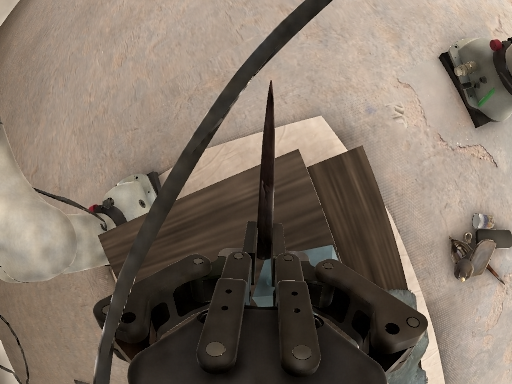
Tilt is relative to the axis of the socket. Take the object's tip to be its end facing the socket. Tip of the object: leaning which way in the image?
Left
